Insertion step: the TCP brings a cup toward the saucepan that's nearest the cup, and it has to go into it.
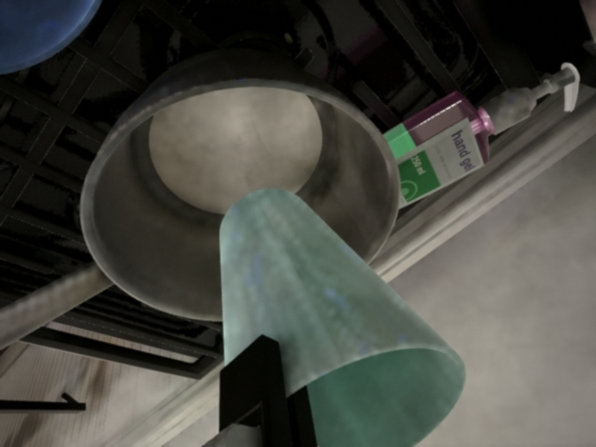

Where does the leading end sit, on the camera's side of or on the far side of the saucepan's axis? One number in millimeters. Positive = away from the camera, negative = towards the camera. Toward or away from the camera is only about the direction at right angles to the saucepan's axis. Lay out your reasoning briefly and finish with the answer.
Leading end at [265, 226], saucepan at [253, 231]
Gap along the axis ≈ 5.6 mm
Pushed straight in, it lands at [263, 220]
Its miss has a component of 9.0 px towards the camera
Scale that way ≈ 1.18 px/mm
Offset = 9.0 / 1.18 = 7.6 mm
Answer: -7.6
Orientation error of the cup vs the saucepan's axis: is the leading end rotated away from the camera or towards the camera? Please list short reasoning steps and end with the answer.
Leading end at [265, 226]
50 mm back along its center line: [289, 282]
If it were straight, that would be at [278, 292]
The difference has a component of 6.6 px towards the camera
At about 1.21 px/mm, that's 6.6 / 1.21 = 5.5 mm
Its back end leans asin(5.5 / 50) = 6° that way, so its leading end points away from the camera
Answer: Away
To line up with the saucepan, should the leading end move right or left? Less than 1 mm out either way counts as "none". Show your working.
Leading end at [265, 226], saucepan at [253, 231]
Gap along the axis ≈ 5.6 mm
Pushed straight in, it lands at [263, 220]
Its miss has a component of 12.5 px right
Scale that way ≈ 1.62 px/mm
Offset = 12.5 / 1.62 = 7.7 mm
Answer: Left
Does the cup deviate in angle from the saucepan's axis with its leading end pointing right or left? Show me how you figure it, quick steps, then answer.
Leading end at [265, 226]
50 mm back along its center line: [289, 282]
If it were straight, that would be at [278, 292]
The difference has a component of 12.5 px right
At about 1.97 px/mm, that's 12.5 / 1.97 = 6.3 mm
Its back end leans asin(6.3 / 50) = 7° that way, so its leading end points left
Answer: Left
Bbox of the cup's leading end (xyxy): [220, 187, 307, 261]
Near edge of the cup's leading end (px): [257, 189]
